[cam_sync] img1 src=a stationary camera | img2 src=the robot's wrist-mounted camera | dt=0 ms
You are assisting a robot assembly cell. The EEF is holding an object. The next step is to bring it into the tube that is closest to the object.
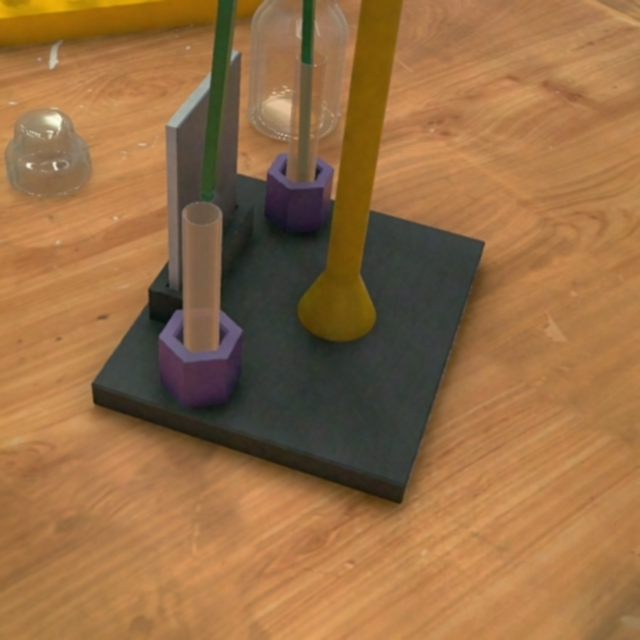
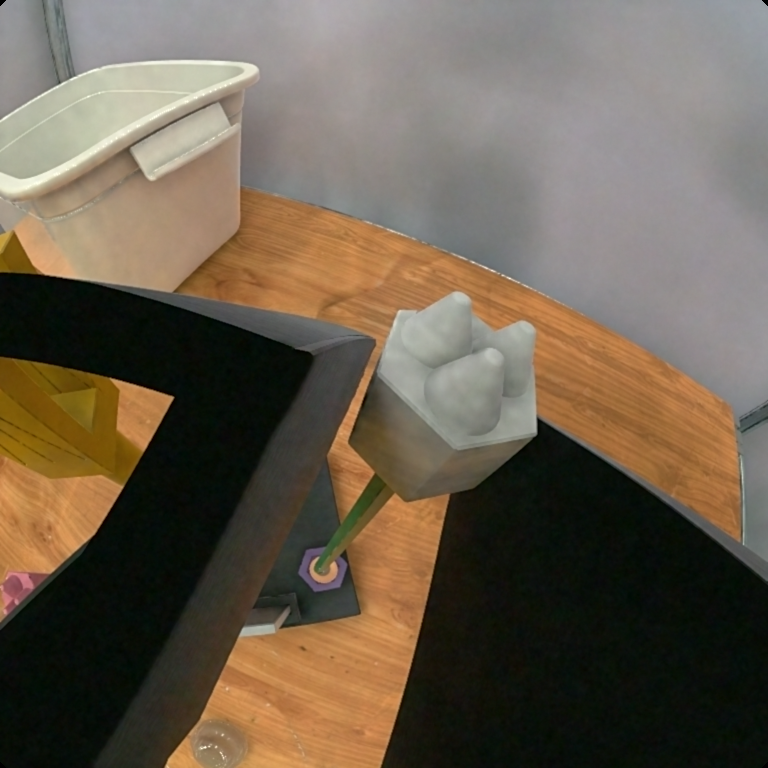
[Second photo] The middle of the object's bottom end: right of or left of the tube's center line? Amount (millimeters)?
2.5 mm left
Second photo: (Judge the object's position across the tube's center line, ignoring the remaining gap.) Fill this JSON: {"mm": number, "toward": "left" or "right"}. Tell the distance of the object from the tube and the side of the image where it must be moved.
{"mm": 2.5, "toward": "right"}
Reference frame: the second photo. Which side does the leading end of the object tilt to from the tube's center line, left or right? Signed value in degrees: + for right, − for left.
-6
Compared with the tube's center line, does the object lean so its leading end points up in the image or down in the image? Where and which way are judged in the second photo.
Down
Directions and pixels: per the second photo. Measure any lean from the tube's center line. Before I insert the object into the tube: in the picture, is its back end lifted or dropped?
Lifted
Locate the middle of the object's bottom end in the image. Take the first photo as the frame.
(206, 200)
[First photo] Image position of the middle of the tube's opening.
(202, 213)
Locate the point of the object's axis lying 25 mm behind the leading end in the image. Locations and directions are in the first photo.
(212, 143)
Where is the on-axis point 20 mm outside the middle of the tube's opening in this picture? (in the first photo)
(202, 160)
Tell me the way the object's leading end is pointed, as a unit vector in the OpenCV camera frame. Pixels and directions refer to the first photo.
[-0.17, 0.57, 0.81]
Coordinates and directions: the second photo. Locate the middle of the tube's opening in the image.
(323, 569)
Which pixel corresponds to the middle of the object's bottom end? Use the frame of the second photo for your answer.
(318, 569)
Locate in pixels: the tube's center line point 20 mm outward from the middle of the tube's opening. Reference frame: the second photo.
(324, 569)
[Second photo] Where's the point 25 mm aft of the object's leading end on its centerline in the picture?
(325, 560)
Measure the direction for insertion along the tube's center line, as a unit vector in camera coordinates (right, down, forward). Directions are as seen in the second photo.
[-0.17, 0.47, 0.87]
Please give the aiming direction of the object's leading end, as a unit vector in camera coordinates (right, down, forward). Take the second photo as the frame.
[-0.27, 0.59, 0.76]
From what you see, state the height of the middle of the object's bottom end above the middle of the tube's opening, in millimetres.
3.7
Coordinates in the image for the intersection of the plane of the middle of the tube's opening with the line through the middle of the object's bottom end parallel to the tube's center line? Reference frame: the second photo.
(318, 569)
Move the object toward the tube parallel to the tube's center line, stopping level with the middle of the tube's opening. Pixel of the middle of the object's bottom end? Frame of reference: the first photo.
(206, 209)
